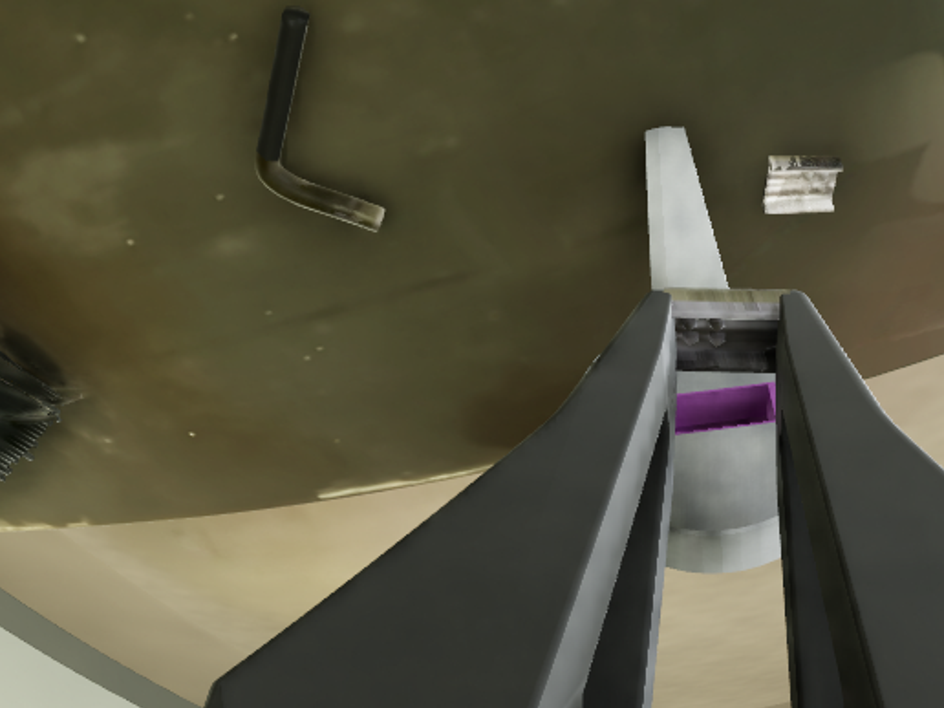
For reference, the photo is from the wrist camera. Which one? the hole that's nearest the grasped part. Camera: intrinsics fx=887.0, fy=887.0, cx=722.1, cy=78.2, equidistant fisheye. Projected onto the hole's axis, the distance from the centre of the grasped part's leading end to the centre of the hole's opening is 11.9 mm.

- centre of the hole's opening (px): (710, 410)
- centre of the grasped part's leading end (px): (726, 362)
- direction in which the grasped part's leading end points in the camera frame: [0.01, 0.79, 0.61]
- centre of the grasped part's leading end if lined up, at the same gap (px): (707, 357)
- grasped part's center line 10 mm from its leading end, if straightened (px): (725, 312)
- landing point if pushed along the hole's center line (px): (728, 414)
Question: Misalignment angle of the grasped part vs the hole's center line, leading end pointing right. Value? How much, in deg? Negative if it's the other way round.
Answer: -0.5
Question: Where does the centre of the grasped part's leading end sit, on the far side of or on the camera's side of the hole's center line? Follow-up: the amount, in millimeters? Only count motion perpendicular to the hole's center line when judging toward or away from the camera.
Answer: 0.9 mm to the camera's side
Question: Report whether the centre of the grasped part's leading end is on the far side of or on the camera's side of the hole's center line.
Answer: camera's side
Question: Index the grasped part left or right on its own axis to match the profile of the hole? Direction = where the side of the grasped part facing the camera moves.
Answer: right
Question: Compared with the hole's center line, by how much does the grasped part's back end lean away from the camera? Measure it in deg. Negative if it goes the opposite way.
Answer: -4.6
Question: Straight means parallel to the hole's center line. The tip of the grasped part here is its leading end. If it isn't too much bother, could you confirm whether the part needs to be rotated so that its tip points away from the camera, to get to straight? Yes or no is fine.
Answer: No
